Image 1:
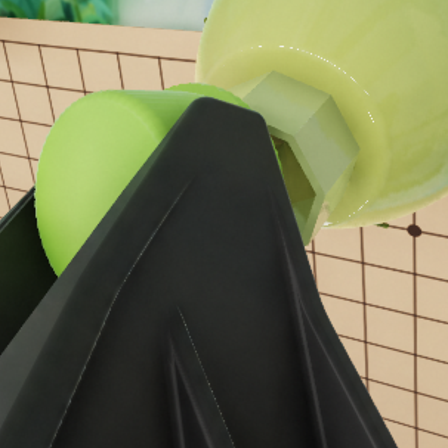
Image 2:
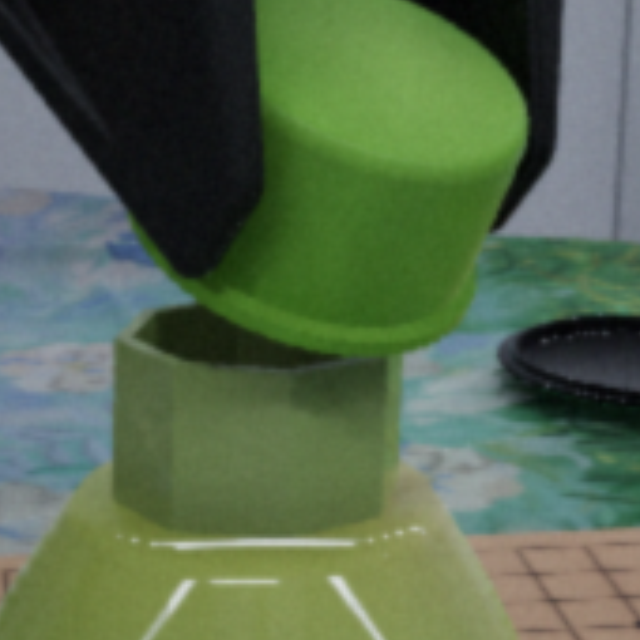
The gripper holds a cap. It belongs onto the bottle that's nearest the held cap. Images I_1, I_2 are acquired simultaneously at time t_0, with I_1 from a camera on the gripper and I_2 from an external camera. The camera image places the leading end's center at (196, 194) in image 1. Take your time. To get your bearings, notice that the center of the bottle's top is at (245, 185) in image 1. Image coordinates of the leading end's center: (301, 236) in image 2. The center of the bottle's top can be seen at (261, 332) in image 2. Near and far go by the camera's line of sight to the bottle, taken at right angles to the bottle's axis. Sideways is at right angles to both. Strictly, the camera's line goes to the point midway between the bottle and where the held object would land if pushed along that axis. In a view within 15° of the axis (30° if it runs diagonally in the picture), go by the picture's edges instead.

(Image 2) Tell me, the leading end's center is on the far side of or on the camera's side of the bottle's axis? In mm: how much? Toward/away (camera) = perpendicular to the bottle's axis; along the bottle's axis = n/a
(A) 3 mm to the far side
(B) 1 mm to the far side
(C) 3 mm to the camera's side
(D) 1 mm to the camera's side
C
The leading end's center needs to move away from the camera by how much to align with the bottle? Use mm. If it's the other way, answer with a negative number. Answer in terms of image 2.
3
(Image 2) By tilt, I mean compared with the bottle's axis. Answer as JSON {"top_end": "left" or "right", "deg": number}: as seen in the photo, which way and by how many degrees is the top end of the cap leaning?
{"top_end": "right", "deg": 17}
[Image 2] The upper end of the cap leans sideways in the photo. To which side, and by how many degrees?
Right, 17°
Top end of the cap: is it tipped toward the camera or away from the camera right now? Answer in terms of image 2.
toward
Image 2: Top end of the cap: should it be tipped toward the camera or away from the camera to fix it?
away
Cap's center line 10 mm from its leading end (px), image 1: (148, 198)
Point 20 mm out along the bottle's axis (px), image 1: (183, 254)
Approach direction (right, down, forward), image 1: [0.51, -0.42, 0.75]
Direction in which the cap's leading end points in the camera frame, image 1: [0.70, 0.00, 0.71]
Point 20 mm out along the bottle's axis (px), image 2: (266, 119)
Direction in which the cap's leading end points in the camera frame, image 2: [-0.37, 0.79, 0.49]
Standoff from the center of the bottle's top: 10 mm
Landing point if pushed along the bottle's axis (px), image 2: (298, 342)
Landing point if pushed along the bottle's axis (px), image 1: (226, 163)
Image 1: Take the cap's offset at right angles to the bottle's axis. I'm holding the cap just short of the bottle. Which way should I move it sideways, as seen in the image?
Right.
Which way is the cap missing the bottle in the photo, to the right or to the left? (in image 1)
It's missing it to the left.
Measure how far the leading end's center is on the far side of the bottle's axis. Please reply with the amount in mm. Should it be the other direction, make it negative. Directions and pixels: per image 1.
-1
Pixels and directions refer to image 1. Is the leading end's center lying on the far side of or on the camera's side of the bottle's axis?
Camera's side
